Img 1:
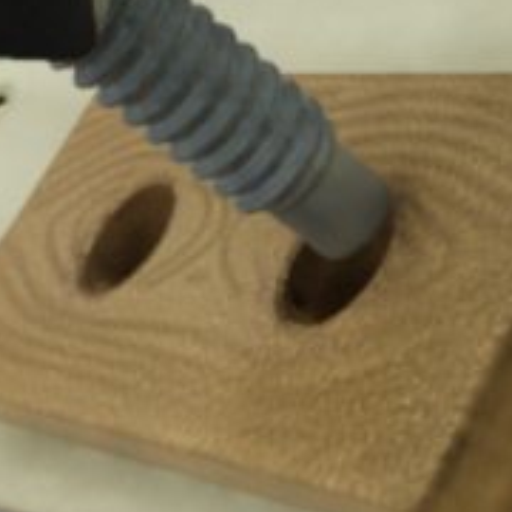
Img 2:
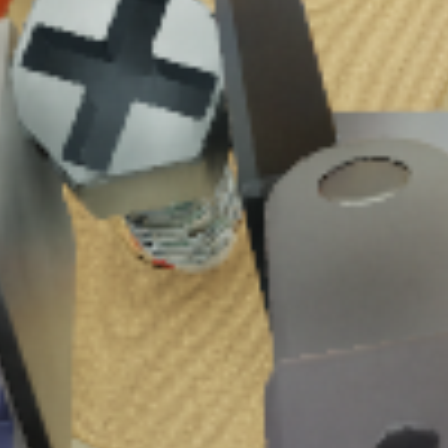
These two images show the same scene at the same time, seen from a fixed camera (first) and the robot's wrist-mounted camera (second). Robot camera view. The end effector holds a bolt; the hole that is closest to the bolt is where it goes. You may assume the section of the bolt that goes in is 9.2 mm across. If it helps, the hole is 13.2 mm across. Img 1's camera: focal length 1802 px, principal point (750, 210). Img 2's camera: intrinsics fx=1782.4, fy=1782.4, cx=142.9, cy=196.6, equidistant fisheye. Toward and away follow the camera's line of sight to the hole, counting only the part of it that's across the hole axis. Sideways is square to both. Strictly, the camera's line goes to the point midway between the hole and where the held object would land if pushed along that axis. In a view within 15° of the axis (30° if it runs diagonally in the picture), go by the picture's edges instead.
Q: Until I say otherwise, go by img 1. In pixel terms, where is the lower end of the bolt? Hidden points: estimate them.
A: (360, 222)
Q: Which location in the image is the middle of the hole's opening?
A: (334, 257)
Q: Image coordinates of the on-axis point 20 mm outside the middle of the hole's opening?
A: (158, 129)
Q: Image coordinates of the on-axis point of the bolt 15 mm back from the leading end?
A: (231, 118)
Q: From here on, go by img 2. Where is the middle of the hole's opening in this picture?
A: (178, 204)
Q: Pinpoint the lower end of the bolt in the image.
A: (196, 233)
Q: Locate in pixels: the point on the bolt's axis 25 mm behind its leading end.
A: (165, 168)
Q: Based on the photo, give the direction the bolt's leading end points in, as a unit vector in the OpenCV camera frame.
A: [0.14, 0.25, 0.96]
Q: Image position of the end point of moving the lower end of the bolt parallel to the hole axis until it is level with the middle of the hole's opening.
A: (197, 234)
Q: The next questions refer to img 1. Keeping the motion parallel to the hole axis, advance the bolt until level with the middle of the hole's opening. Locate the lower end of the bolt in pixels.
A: (365, 226)
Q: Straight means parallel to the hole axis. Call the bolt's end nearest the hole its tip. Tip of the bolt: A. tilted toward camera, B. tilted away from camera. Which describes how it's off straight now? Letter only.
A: A
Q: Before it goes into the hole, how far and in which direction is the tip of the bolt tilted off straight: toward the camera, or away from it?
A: 3.6° toward the camera
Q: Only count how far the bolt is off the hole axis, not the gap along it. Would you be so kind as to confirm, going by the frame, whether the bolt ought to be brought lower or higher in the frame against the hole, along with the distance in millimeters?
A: Lower, 3.8 mm
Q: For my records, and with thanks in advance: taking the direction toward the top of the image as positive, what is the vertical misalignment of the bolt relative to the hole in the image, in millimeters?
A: +3.8 mm
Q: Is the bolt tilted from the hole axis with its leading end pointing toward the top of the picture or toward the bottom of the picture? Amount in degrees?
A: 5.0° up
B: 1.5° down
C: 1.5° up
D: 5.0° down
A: B
